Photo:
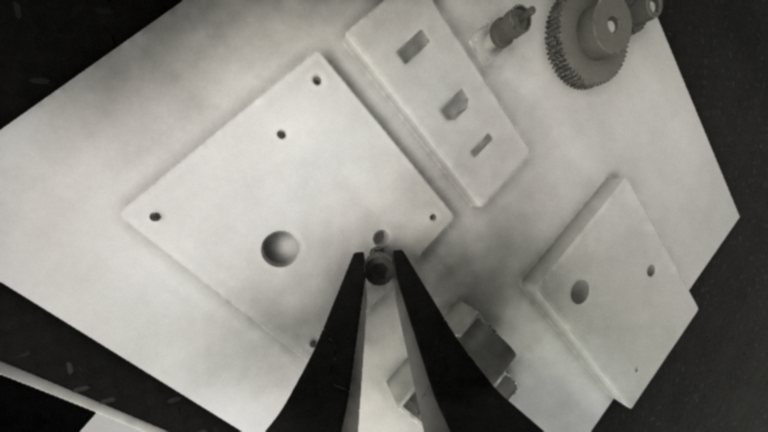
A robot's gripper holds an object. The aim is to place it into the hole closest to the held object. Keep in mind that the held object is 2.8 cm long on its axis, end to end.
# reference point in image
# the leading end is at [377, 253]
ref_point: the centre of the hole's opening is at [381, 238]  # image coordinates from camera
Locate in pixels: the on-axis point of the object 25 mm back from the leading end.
[379, 268]
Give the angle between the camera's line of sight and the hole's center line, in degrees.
20°
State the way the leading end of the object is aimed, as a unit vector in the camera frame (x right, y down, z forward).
[-0.06, -0.12, 0.99]
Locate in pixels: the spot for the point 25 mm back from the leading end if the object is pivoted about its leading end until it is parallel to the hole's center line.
[393, 266]
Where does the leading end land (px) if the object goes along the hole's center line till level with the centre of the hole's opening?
[375, 252]
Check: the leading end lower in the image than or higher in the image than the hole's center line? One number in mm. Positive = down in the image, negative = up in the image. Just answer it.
7.4
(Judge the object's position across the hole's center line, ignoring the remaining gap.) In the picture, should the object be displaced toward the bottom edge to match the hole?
No
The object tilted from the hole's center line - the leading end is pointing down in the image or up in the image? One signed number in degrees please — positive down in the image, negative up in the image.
-2
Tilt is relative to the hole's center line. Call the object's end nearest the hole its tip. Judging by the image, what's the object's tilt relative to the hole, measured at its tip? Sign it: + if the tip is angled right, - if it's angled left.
15°
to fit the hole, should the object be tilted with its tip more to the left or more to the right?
left
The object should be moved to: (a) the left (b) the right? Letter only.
b
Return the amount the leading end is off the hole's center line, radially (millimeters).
8.0 mm
